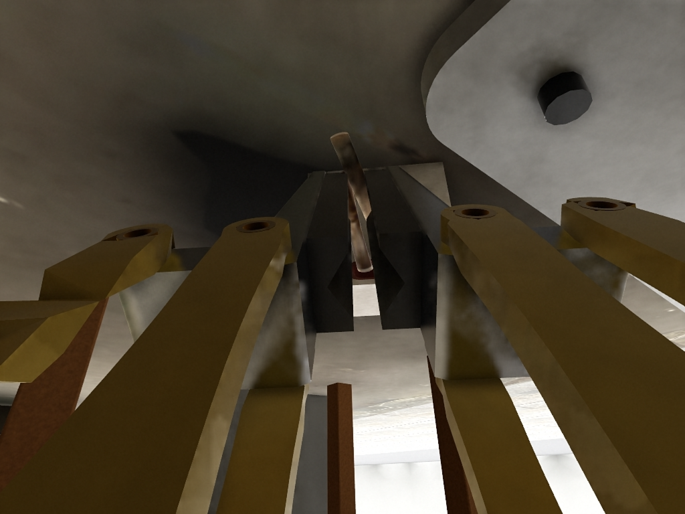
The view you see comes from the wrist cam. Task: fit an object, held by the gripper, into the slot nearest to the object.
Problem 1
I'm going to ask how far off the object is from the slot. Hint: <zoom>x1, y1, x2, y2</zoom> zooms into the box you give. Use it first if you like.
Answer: <zoom>300, 160, 470, 330</zoom>
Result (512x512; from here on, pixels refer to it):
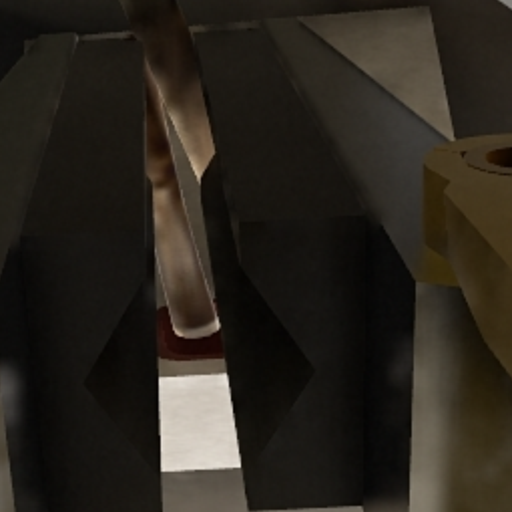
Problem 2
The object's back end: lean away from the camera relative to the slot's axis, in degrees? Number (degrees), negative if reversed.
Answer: +1
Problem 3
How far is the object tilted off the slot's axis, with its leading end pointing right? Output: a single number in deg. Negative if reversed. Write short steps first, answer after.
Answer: Leading end at (242, 324)
50 mm back along its center line: (175, 136)
If it were straight, that would be at (234, 134)
The difference has a component of 59.4 px left
At about 8.06 px/mm, that's 59.4 / 8.06 = 7.4 mm
Its back end leans asin(7.4 / 50) = 9° that way, so its leading end points right
=> +9
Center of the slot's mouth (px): (244, 325)
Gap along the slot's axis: 0.6 mm
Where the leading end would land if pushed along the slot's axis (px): (242, 326)
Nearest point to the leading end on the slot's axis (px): (244, 323)
